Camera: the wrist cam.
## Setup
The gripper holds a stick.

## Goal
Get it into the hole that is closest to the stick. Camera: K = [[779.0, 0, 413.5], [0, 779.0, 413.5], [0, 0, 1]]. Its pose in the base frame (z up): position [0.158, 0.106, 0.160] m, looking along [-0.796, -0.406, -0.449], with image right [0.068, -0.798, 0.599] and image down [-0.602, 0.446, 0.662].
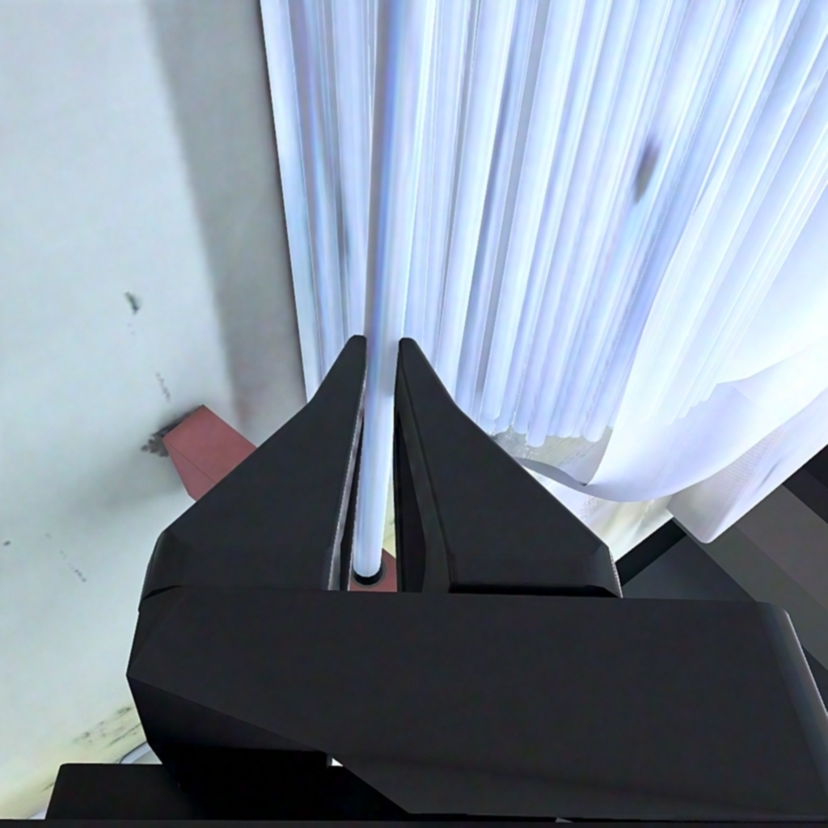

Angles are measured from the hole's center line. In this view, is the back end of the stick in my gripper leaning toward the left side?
No
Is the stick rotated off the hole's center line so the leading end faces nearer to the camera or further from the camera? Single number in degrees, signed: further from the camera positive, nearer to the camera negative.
-5
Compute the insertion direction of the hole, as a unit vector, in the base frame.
[-1.00, -0.07, 0.00]
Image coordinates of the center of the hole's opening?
(367, 570)
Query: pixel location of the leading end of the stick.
(366, 565)
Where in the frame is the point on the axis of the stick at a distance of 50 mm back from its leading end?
(373, 461)
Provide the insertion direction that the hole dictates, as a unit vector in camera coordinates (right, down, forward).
[-0.01, 0.57, 0.82]
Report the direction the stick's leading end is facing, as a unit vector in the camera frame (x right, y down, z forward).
[-0.08, 0.64, 0.77]
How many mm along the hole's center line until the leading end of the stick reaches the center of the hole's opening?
3.4 mm
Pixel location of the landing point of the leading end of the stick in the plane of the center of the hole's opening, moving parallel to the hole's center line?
(367, 570)
